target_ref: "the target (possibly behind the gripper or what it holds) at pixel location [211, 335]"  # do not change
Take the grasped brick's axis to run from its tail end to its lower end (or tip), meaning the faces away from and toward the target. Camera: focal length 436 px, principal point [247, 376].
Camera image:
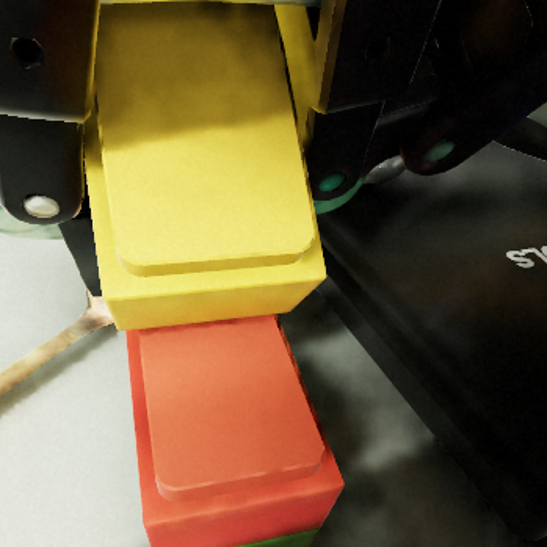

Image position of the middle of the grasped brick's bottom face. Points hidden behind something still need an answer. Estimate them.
[182, 157]
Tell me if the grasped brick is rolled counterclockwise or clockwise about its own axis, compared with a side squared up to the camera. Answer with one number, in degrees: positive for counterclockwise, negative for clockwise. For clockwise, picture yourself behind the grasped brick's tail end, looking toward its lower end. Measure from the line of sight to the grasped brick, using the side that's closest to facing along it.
+13
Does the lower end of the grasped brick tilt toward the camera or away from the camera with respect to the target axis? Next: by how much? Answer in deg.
away, 32°
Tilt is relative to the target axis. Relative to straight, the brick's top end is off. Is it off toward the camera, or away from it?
toward
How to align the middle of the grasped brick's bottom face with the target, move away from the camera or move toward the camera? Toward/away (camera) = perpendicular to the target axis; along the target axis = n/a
toward
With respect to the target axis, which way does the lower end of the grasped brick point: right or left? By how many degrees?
left, 5°
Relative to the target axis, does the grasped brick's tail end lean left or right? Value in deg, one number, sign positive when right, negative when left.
+5
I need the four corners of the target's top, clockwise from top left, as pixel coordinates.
[126, 247], [246, 238], [334, 461], [154, 495]
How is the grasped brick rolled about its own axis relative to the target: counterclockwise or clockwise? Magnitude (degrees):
0°
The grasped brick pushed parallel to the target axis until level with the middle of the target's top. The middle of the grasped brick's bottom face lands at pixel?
[185, 248]
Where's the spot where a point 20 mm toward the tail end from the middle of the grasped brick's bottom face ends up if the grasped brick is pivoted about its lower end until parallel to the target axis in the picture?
[177, 25]
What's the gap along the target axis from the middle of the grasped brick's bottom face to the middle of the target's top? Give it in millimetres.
20 mm
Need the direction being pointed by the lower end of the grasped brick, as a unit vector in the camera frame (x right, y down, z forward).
[-0.20, 0.12, 0.97]
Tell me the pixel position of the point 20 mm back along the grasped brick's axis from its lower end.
[189, 72]
